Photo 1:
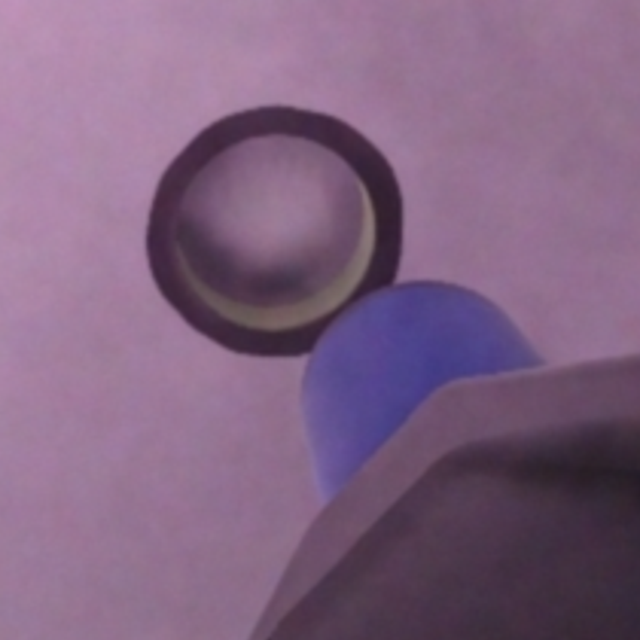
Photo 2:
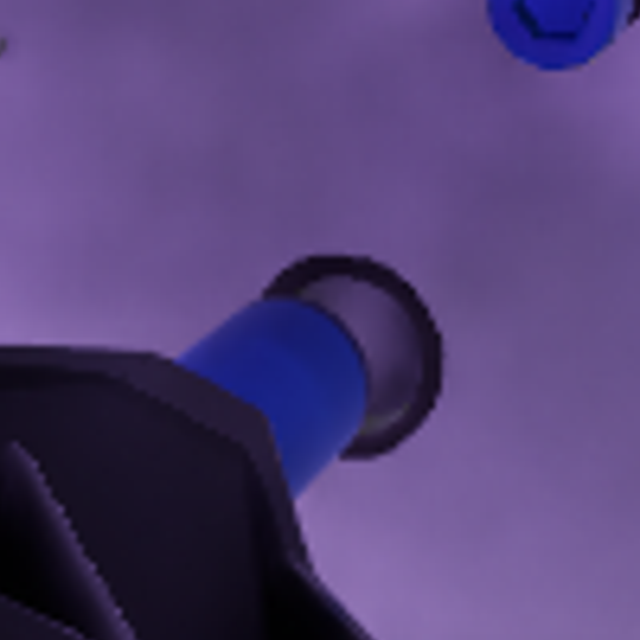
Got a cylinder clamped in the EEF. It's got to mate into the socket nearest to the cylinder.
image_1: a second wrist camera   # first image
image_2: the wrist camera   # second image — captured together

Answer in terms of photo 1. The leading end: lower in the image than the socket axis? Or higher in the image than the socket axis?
Lower
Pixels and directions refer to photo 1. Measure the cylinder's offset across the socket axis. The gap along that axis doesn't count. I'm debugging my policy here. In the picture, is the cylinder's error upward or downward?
Downward
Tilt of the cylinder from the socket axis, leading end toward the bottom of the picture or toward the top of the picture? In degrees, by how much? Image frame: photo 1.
Down, 1°
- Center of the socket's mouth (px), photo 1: (276, 234)
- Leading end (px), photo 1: (420, 397)
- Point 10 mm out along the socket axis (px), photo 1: (285, 260)
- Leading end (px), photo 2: (290, 378)
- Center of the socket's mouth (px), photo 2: (345, 356)
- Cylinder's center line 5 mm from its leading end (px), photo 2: (273, 394)
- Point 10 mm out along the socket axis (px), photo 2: (318, 382)
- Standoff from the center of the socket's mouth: 32.9 mm
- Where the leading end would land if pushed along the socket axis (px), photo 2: (384, 294)
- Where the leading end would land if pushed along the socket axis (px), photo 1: (359, 278)
